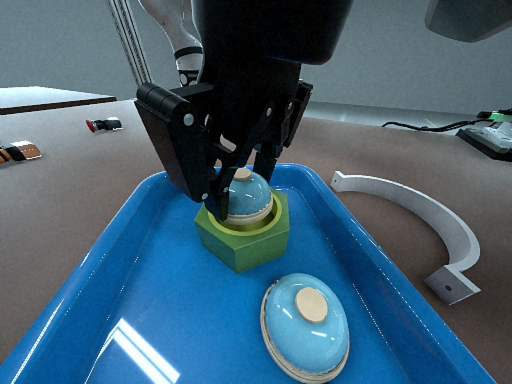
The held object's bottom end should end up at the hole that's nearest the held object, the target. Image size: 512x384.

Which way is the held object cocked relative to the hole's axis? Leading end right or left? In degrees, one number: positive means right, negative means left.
0
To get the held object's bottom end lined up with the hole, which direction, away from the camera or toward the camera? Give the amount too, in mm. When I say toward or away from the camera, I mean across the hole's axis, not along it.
3 mm toward
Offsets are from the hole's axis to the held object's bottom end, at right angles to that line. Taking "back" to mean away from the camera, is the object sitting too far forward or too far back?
too far back
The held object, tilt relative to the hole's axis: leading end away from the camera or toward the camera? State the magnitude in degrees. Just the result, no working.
0°
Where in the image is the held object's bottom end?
(242, 202)
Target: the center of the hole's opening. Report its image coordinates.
(245, 205)
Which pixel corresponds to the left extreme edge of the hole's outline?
(212, 207)
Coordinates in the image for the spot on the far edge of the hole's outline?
(244, 187)
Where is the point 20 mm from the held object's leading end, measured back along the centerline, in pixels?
(241, 188)
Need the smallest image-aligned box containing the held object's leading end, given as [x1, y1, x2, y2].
[211, 185, 272, 225]
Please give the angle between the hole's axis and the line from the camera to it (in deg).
48
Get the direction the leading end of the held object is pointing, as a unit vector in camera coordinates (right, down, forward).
[-0.02, 0.79, 0.61]
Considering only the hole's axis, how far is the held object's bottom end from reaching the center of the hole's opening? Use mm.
2 mm
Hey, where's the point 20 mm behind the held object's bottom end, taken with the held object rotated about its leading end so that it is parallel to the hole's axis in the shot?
(241, 188)
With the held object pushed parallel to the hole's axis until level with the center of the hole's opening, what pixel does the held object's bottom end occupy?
(242, 203)
